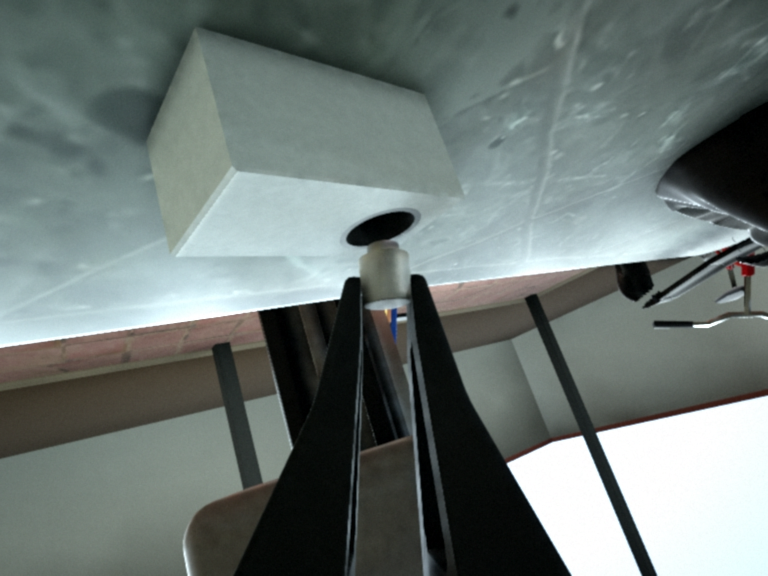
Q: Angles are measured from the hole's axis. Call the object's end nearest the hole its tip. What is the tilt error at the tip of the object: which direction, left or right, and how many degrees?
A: Right, 11°

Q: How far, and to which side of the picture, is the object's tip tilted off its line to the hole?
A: 11° to the right

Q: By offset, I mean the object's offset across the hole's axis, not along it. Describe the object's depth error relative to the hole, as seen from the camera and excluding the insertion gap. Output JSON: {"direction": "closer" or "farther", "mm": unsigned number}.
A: {"direction": "farther", "mm": 6}
